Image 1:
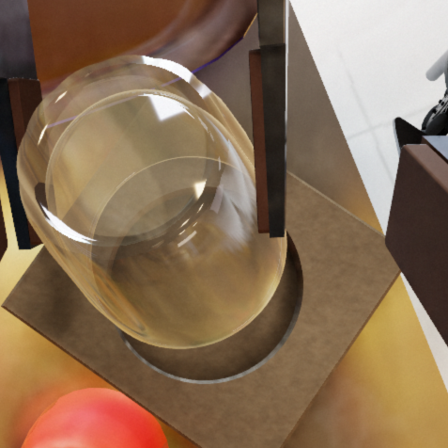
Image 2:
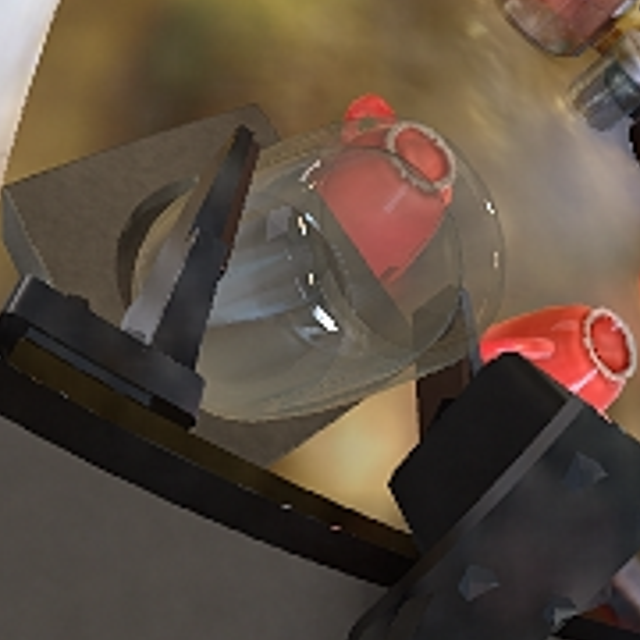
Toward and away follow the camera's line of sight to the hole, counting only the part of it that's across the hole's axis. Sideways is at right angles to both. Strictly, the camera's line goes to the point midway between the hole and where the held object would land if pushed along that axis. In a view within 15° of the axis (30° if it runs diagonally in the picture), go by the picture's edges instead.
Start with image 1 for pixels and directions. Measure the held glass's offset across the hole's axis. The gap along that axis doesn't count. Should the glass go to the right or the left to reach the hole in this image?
The right
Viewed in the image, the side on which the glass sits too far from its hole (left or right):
Left
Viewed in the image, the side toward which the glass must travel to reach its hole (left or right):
Right
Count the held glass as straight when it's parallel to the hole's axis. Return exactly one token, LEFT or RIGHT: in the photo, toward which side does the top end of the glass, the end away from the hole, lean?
LEFT
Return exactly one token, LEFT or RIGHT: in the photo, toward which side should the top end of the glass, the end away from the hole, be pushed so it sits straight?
RIGHT
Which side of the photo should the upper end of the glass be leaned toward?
The right.
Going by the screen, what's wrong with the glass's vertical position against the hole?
It's high
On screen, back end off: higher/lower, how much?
Higher, 10°
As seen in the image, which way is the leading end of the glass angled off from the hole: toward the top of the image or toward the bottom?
bottom
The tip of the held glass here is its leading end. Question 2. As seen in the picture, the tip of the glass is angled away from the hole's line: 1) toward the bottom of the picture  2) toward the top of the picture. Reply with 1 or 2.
1
